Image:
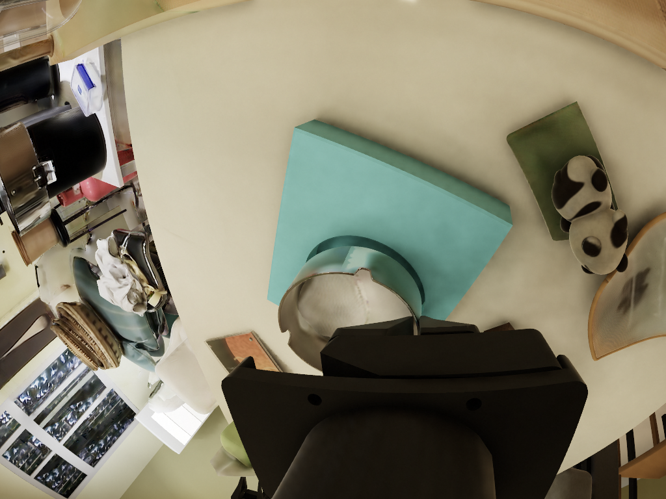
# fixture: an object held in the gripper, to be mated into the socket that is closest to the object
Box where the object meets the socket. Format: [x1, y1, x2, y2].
[280, 130, 530, 380]
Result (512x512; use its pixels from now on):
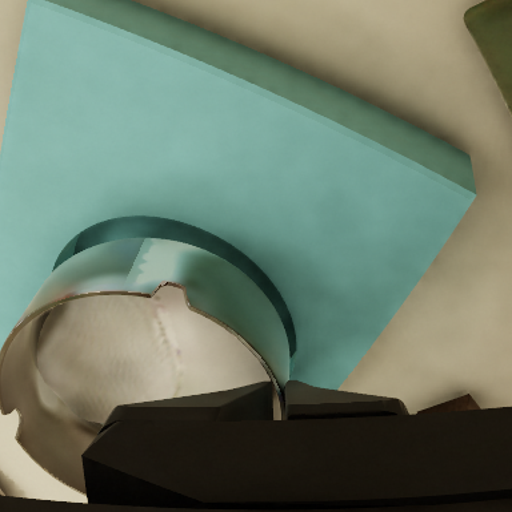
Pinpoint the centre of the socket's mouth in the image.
(166, 331)
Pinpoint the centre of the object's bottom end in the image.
(156, 353)
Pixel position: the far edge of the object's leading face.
(113, 433)
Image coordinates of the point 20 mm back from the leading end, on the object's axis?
(142, 394)
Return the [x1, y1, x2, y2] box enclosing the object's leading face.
[32, 235, 288, 446]
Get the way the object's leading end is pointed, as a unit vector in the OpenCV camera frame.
[0.25, -0.45, 0.86]
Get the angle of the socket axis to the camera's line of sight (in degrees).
45°
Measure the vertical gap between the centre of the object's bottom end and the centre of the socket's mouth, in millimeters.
10.2 mm
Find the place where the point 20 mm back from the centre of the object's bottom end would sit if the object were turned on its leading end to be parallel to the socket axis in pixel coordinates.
(131, 397)
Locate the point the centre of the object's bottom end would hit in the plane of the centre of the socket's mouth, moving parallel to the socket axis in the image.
(167, 332)
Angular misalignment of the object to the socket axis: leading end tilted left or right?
left
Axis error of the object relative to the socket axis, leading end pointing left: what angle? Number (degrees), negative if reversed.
7
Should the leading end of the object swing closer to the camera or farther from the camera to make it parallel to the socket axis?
closer
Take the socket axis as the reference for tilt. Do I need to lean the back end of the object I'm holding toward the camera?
No.
